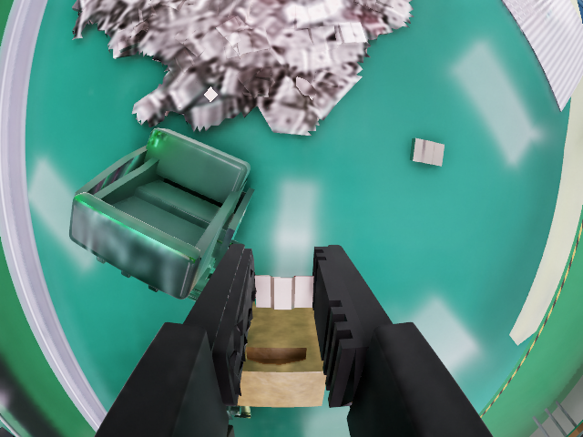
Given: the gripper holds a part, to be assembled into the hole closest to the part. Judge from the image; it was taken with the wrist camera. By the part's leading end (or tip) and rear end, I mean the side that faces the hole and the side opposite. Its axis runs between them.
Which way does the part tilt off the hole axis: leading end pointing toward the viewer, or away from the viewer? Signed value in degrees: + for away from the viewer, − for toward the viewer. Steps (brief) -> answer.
If it were straight, the part would be seen about 55° from end-on
It's seen about 54° from end-on
Its rear end leans 55 - 54 = 1° toward the viewer, so its leading end points away from the viewer
Answer: 1
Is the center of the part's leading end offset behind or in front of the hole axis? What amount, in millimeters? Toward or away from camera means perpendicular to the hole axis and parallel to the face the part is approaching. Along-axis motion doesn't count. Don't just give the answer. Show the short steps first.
Leading end at [285, 306], hole at [276, 356]
Gap along the axis ≈ 28.4 mm
Pushed straight in, it lands at [284, 371]
Its miss has a component of 15.8 px toward the viewer
Scale that way ≈ 2.01 px/mm
Offset = 15.8 / 2.01 = 7.9 mm
Answer: In front, 7.9 mm
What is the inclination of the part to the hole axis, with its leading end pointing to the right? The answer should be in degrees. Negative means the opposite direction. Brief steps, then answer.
Leading end at [285, 306]
10 mm back along its center line: [285, 275]
If it were straight, that would be at [285, 275]
The difference has a component of 0.0 px to the right
At about 3.81 px/mm, that's 0.0 / 3.81 = 0.0 mm
Its rear end leans asin(0.0 / 10) = 0° that way
Answer: 0
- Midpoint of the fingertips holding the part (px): [285, 272]
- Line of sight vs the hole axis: 44 degrees
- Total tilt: 0 degrees
